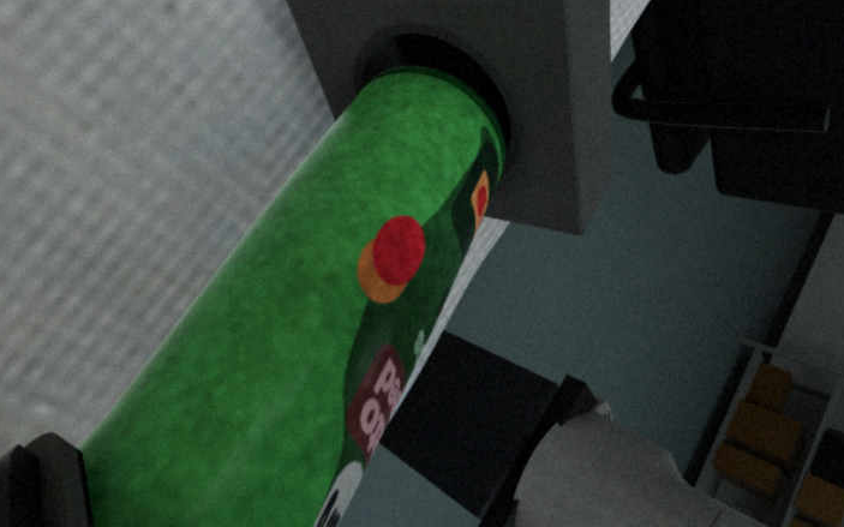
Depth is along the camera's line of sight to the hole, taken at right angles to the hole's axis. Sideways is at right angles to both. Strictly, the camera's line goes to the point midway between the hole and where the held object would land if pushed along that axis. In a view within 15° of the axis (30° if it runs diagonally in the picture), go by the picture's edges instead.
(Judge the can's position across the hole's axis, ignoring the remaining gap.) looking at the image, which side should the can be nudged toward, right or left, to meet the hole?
left

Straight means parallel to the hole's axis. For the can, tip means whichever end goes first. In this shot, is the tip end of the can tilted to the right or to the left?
It's tilted to the left.

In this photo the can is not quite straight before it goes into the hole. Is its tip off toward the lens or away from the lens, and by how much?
Away from the lens, 8°

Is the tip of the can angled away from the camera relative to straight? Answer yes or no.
yes

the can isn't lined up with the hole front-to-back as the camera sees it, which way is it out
back, away from the camera
